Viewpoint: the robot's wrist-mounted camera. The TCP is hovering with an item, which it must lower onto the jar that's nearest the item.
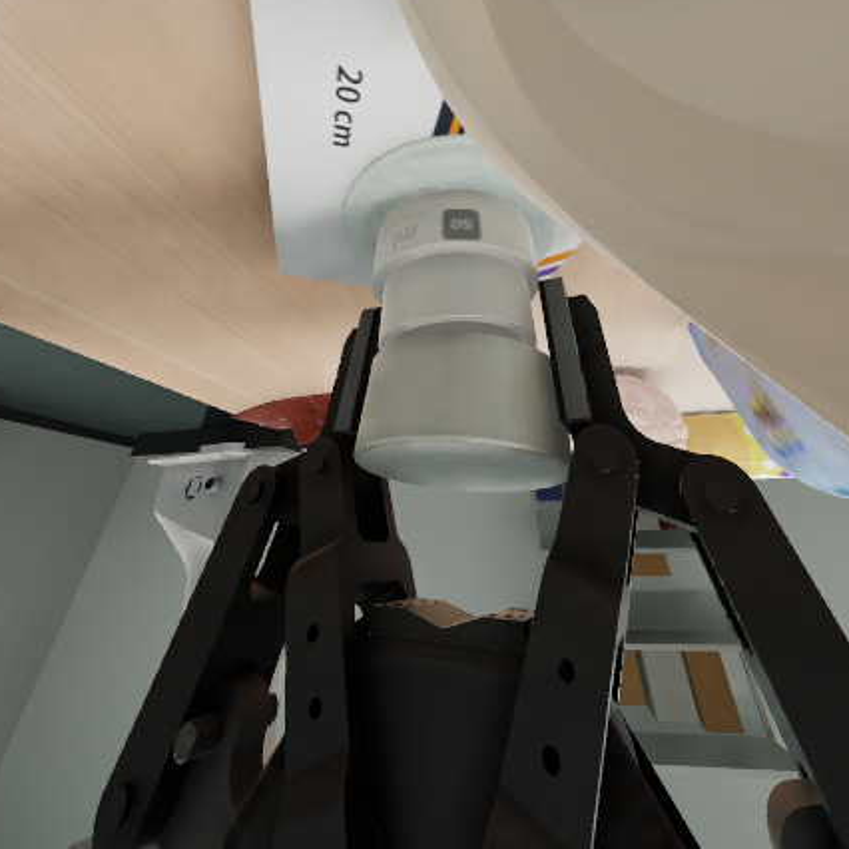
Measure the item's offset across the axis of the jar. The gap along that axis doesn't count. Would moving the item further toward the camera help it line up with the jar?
Yes
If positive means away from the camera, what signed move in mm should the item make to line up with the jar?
-8.2 mm
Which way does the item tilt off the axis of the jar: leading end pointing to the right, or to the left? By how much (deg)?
right, 5 degrees
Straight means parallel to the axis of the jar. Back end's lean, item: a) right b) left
b
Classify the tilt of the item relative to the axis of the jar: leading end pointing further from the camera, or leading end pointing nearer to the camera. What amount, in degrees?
further, 4 degrees
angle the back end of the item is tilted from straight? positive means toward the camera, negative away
+4°
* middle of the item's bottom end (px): (465, 376)
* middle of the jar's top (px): (457, 351)
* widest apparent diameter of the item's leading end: 188 px
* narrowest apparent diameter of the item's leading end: 76 px
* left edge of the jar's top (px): (378, 353)
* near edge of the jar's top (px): (455, 315)
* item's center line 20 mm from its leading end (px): (462, 456)
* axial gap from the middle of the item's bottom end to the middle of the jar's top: 4.1 mm
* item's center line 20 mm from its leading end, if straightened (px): (468, 458)
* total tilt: 6 degrees
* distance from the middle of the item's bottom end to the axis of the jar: 8.4 mm
